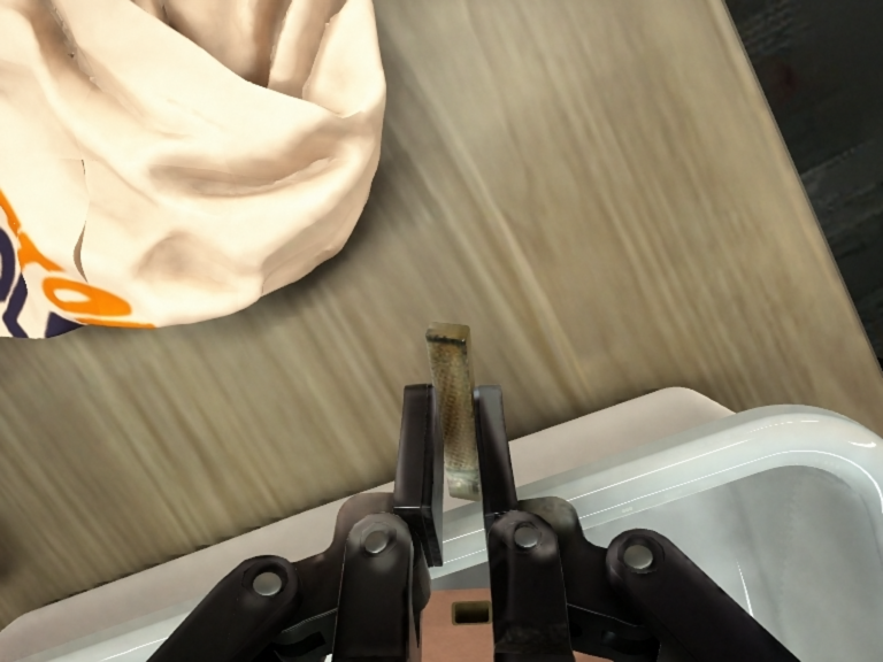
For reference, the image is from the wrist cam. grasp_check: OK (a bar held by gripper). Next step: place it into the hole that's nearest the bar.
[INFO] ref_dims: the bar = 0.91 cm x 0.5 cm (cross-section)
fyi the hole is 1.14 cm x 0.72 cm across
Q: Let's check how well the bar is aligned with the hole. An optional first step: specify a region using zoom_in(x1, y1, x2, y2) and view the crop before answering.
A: zoom_in(280, 272, 670, 662)
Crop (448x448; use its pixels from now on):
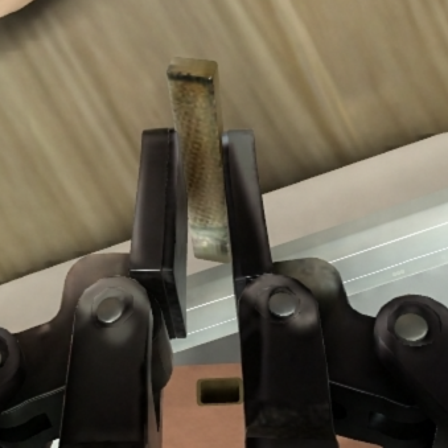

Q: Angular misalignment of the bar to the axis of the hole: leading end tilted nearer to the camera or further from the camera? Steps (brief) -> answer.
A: Leading end at (214, 253)
50 mm back along its center line: (196, 105)
If it were straight, that would be at (199, 82)
The difference has a component of 20.1 px nearer to the camera
At about 2.91 px/mm, that's 20.1 / 2.91 = 6.9 mm
Its back end leans asin(6.9 / 50) = 8° that way, so its leading end points further from the camera
Answer: Further

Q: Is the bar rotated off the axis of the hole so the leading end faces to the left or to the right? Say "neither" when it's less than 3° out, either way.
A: neither

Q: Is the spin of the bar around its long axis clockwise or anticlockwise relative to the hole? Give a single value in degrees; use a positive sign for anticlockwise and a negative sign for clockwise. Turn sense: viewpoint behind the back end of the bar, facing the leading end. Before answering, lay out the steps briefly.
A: Across its leading end, its midline runs from (195, 250) to (232, 256)
Matched to the hole, that would run from (195, 254) to (233, 252)
So it's rolled about 15° clockwise
Answer: -15

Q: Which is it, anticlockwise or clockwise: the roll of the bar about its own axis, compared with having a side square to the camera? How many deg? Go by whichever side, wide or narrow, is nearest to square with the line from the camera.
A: 19° clockwise

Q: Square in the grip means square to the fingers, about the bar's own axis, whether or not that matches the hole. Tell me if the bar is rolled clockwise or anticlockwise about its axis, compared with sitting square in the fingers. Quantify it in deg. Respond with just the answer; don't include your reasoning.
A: 14° clockwise

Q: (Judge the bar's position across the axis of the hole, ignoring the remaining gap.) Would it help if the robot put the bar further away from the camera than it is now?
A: Yes

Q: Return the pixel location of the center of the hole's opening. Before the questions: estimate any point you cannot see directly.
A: (219, 391)

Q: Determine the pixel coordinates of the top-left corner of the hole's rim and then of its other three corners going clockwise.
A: (200, 381), (238, 379), (240, 402), (200, 404)

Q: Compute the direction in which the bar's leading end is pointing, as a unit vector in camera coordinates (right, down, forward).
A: [0.10, 0.75, 0.66]

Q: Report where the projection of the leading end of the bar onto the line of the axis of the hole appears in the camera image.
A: (206, 246)

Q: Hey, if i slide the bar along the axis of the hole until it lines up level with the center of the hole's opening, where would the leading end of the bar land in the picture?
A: (226, 398)
